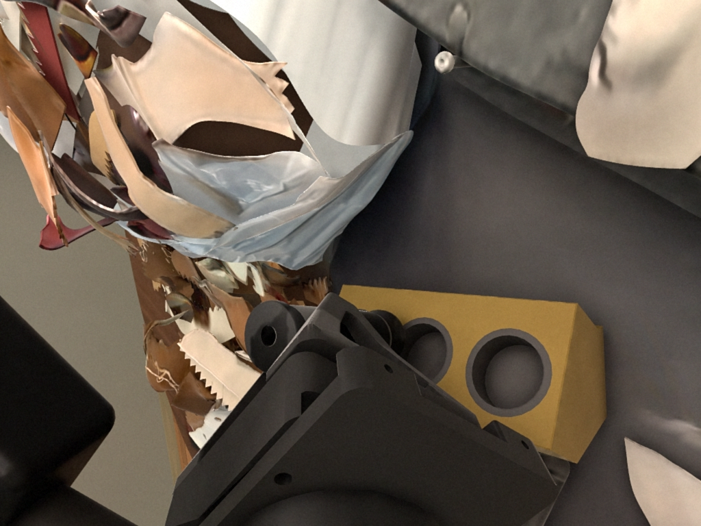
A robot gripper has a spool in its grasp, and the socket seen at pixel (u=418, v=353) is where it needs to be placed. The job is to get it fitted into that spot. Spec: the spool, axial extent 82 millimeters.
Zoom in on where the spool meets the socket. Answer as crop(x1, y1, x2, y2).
crop(170, 140, 490, 460)
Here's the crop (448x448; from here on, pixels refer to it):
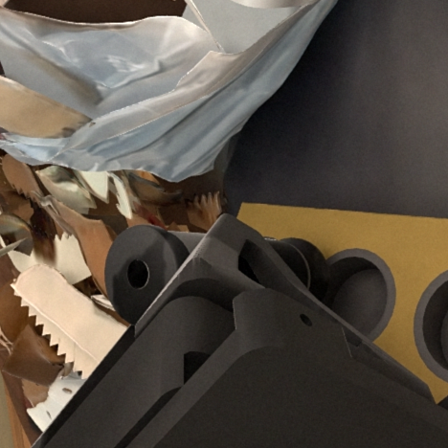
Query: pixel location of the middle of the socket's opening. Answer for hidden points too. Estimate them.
[347, 298]
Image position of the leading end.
[297, 277]
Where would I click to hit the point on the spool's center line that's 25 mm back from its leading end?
[259, 276]
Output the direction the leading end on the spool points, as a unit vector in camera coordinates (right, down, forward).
[0.58, 0.14, 0.80]
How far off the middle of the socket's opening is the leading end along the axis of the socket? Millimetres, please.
6.5 mm
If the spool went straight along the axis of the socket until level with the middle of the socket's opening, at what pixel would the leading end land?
[307, 283]
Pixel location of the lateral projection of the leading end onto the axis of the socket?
[337, 293]
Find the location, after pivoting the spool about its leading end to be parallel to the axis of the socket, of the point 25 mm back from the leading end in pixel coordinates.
[256, 254]
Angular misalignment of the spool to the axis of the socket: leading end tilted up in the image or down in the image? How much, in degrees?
14° up
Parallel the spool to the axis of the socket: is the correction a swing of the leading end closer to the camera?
Yes
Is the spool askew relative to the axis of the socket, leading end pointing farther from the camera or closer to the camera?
Farther
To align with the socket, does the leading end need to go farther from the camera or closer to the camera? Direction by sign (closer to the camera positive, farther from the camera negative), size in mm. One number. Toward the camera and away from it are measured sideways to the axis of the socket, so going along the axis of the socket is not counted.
19.4
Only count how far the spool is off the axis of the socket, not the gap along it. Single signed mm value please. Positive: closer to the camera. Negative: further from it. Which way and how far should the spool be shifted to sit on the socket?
19.4
